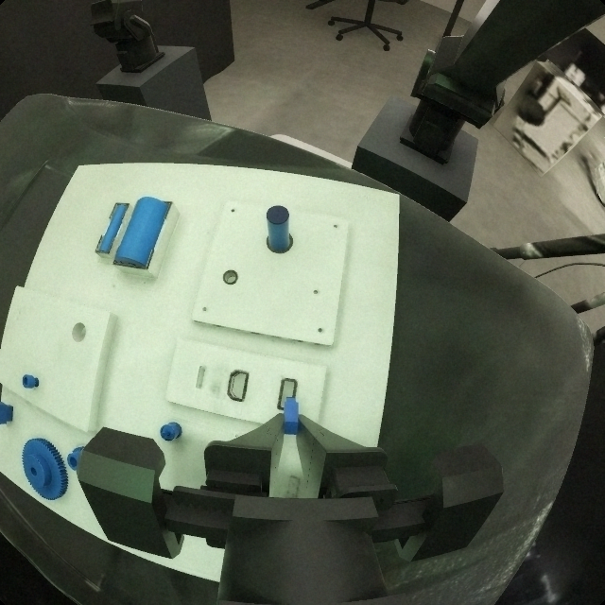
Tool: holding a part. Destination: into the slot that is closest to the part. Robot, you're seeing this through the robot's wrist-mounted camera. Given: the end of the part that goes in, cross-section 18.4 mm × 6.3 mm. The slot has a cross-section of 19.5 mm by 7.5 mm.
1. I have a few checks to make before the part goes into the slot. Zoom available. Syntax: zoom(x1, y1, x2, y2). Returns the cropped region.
zoom(250, 350, 350, 450)
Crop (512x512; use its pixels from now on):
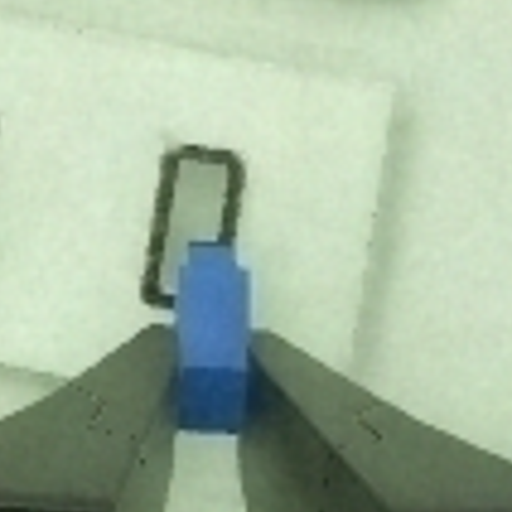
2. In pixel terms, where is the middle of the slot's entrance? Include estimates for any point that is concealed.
(193, 229)
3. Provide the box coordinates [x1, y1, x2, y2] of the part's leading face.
[178, 240, 234, 357]
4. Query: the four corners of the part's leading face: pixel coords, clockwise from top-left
(188, 240), (234, 243), (223, 357), (178, 355)
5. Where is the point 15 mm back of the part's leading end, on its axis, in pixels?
(208, 354)
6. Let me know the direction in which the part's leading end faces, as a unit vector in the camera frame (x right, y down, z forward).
[-0.07, -0.13, 0.99]
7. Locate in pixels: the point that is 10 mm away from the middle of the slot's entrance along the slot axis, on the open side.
(193, 232)
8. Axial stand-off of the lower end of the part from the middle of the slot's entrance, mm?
Hard to tell when looking along the axis: roughly 0 to 19 mm. A look from the side would settle it.
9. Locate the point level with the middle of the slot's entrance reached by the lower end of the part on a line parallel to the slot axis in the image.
(205, 297)
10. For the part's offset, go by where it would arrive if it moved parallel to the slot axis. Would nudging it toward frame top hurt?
No
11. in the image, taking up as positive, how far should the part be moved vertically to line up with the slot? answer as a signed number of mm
+9.8 mm
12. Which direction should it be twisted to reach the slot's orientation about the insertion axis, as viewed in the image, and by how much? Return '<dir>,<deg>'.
clockwise,5
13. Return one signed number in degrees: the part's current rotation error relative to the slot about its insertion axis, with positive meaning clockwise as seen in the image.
-5
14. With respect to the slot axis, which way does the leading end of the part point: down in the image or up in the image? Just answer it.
Up
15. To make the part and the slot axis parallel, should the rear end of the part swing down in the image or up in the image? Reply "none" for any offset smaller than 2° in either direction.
Up
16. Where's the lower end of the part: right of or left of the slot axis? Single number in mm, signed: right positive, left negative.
+1.7
